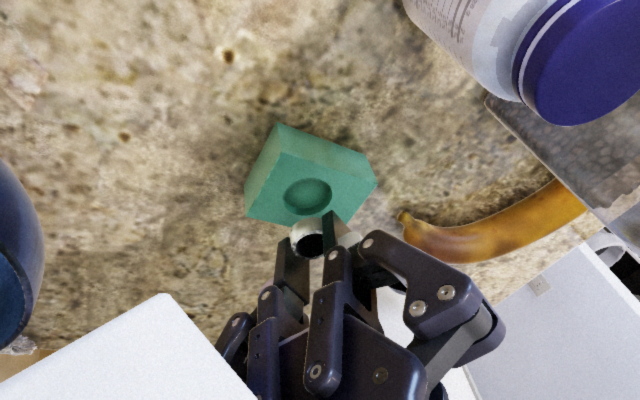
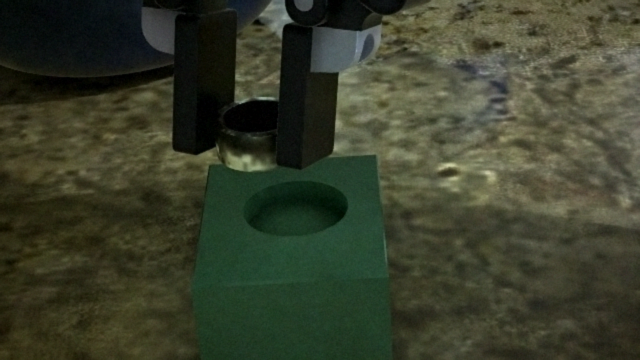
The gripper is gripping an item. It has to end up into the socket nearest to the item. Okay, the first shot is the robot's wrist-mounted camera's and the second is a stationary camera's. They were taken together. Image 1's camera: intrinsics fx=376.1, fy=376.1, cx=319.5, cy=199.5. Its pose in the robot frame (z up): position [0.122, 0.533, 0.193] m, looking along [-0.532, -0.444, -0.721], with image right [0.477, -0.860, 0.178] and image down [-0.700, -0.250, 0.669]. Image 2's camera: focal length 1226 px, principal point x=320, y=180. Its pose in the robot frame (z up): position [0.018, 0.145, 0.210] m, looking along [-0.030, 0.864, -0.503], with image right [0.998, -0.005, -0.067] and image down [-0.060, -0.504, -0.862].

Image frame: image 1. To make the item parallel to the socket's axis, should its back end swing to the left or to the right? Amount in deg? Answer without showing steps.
0°

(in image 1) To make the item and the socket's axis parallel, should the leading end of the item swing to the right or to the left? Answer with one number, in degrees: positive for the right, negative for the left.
0

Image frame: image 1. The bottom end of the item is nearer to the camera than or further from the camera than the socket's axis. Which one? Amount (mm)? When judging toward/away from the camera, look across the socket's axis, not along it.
further, 7.7 mm

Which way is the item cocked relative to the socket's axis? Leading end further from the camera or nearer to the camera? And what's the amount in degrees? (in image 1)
further, 1°
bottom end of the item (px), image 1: x=310, y=231
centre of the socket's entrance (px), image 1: x=307, y=197
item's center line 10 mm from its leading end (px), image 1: x=313, y=244
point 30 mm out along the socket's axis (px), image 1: x=316, y=234
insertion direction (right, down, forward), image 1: [-0.18, -0.67, 0.72]
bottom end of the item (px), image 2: x=260, y=151
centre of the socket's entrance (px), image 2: x=295, y=207
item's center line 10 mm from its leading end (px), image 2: x=257, y=118
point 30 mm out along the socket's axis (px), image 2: x=286, y=113
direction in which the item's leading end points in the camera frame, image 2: [0.06, 0.87, 0.49]
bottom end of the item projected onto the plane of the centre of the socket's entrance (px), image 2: x=267, y=213
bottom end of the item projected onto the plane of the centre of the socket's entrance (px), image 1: x=305, y=207
